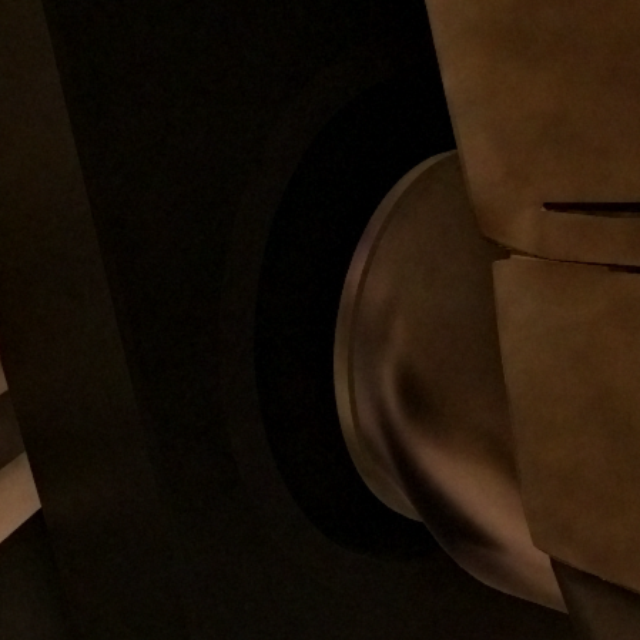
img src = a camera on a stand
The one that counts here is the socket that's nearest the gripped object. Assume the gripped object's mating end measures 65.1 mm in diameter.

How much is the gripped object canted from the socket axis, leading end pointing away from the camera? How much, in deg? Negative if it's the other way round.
-1
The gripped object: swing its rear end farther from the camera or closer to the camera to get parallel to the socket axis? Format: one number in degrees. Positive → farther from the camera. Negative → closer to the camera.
-1
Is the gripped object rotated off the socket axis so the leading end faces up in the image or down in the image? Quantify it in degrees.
Up, 1 deg
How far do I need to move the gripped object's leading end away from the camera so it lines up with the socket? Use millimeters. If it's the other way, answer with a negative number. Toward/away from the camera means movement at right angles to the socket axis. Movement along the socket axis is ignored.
-5
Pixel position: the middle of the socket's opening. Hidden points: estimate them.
(432,325)
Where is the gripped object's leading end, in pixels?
(455,339)
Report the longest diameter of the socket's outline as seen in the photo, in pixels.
490 px
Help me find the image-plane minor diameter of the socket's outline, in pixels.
302 px
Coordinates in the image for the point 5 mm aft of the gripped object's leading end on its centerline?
(484,342)
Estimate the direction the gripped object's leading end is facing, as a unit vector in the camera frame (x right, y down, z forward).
[-0.69, -0.15, 0.71]
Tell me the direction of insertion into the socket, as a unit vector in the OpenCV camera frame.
[-0.68, -0.13, 0.72]
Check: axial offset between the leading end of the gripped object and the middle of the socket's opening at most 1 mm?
Yes
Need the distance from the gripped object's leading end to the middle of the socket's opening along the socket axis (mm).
1 mm
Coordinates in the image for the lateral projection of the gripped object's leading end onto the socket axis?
(438,325)
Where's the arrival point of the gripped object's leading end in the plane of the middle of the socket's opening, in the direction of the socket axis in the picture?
(450,338)
